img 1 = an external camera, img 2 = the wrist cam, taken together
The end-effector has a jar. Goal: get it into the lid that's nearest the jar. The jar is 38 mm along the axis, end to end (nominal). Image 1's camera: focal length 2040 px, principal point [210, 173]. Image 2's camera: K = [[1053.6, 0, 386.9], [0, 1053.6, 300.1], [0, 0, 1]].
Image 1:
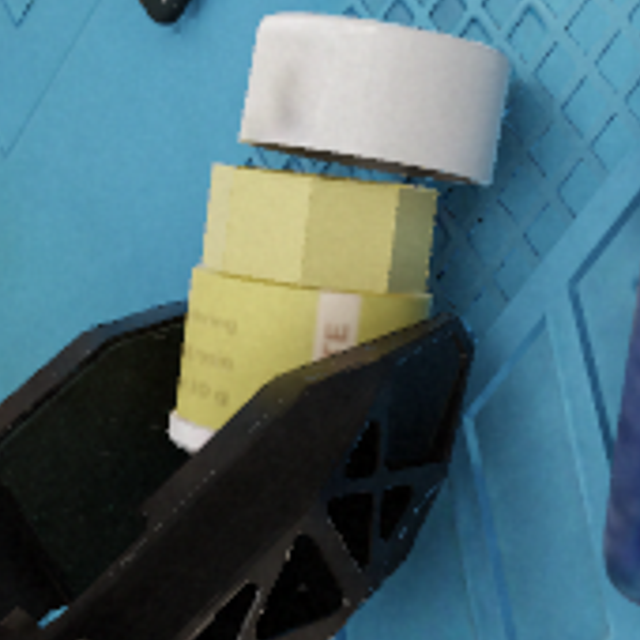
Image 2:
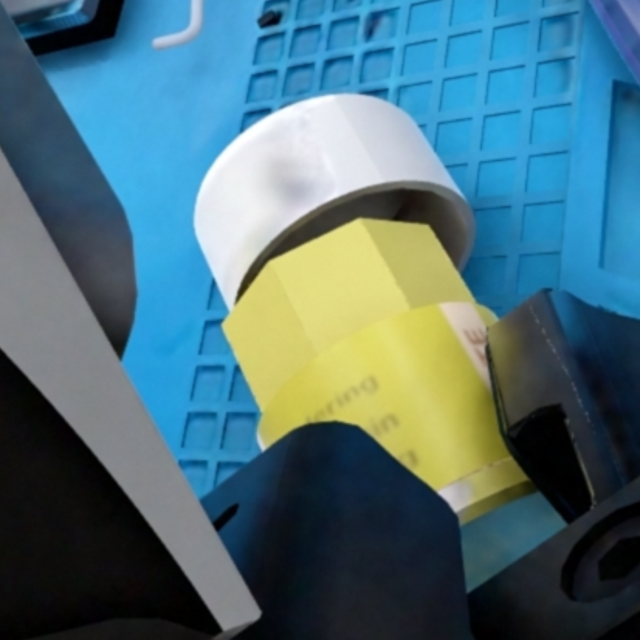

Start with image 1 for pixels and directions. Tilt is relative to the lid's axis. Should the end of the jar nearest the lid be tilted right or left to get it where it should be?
right

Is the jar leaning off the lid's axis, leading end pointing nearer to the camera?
Yes
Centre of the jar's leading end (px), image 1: [324, 176]
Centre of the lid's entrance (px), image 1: [364, 162]
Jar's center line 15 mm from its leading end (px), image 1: [311, 286]
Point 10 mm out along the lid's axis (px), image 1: [352, 235]
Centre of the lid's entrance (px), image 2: [358, 277]
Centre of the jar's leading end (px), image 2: [333, 296]
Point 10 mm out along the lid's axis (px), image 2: [390, 334]
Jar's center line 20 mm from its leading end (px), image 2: [402, 425]
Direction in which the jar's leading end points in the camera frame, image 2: [-0.44, -0.77, 0.46]
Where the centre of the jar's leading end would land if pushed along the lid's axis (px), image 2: [325, 280]
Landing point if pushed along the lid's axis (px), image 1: [328, 156]

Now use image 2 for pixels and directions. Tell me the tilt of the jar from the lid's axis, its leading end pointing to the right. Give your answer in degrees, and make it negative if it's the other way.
-1

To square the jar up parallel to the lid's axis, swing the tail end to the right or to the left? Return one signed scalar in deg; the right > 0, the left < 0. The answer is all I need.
-1
